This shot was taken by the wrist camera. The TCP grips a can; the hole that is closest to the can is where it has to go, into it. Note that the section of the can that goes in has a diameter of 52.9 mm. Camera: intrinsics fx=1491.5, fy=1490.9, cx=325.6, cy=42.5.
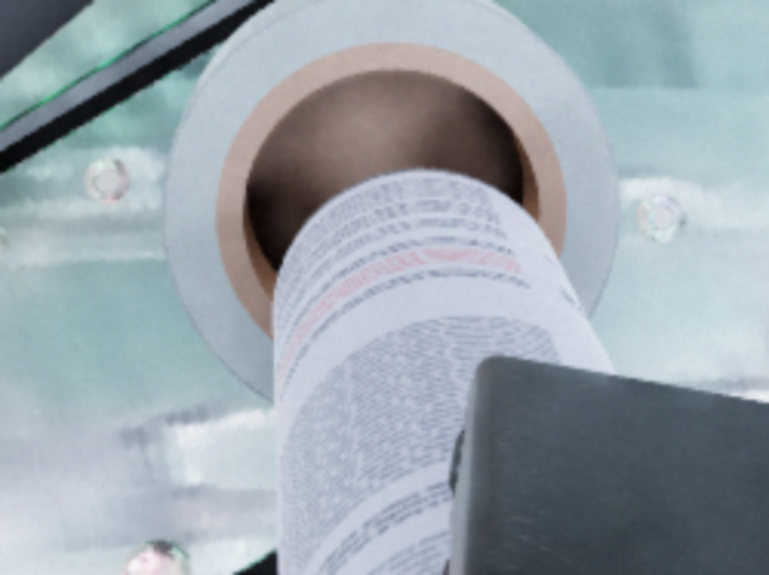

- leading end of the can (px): x=416, y=300
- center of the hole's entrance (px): x=391, y=215
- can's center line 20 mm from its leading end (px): x=428, y=348
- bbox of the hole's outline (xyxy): [243, 69, 538, 358]
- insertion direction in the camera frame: [-0.02, -0.14, 0.99]
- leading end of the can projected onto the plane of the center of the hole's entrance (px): x=415, y=294
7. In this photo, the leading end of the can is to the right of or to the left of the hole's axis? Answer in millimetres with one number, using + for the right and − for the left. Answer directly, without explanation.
0.6
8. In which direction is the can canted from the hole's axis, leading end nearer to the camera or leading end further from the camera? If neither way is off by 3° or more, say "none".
nearer
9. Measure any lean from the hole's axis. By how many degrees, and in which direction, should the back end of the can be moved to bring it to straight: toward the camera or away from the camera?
6°, toward the camera
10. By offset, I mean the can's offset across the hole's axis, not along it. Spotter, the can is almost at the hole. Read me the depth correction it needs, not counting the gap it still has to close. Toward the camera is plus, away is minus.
+15.7 mm
